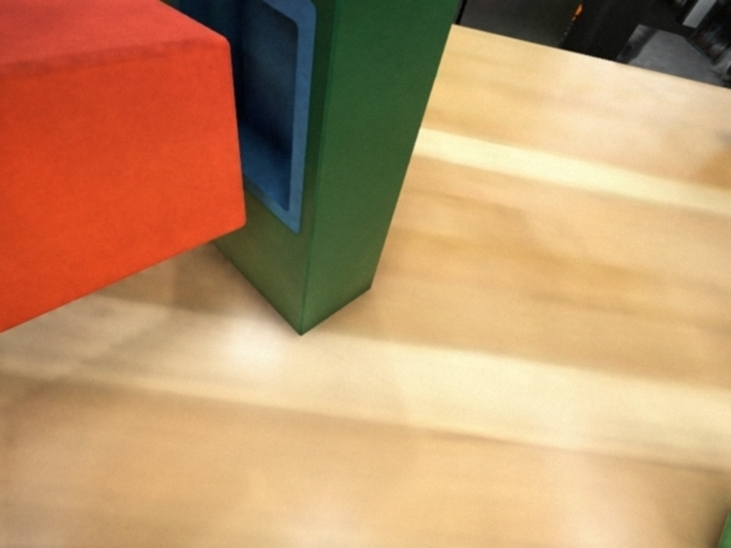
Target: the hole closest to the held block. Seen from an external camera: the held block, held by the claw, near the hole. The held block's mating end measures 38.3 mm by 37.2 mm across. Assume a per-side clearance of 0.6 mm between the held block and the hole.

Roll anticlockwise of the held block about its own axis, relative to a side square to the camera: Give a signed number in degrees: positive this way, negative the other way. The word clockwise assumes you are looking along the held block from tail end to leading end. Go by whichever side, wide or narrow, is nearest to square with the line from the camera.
-26
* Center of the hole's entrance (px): (234, 90)
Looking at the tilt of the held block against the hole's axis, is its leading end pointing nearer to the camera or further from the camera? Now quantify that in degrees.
0°
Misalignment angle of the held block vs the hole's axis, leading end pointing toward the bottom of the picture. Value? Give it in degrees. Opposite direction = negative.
+1
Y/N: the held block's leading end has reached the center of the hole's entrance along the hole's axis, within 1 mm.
No
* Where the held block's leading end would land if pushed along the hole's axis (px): (224, 101)
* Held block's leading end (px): (191, 109)
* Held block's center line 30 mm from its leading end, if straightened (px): (28, 150)
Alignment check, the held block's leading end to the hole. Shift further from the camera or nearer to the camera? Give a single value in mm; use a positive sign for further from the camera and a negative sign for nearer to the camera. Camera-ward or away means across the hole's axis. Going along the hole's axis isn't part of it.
-6.4
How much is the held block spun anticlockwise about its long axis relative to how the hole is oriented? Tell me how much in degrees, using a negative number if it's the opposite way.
+5
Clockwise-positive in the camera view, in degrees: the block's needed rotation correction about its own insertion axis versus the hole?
5°
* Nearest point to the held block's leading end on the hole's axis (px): (201, 98)
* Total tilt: 1°
